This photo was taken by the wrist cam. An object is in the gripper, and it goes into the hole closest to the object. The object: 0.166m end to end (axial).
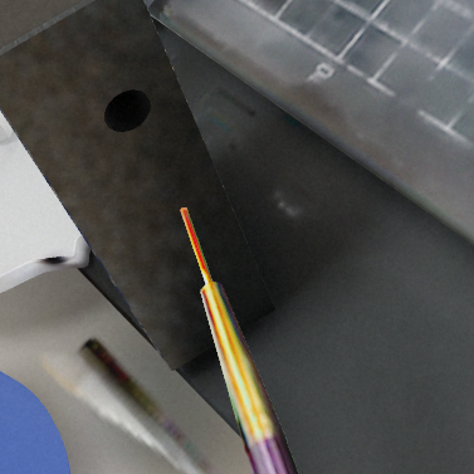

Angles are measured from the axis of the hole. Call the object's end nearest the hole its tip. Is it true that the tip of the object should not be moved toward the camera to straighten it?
Yes
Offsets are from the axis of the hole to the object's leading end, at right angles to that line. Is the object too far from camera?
Yes
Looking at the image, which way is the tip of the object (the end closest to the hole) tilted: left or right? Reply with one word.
right
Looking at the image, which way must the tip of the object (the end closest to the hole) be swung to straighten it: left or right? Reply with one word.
left
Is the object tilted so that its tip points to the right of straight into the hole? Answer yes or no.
yes
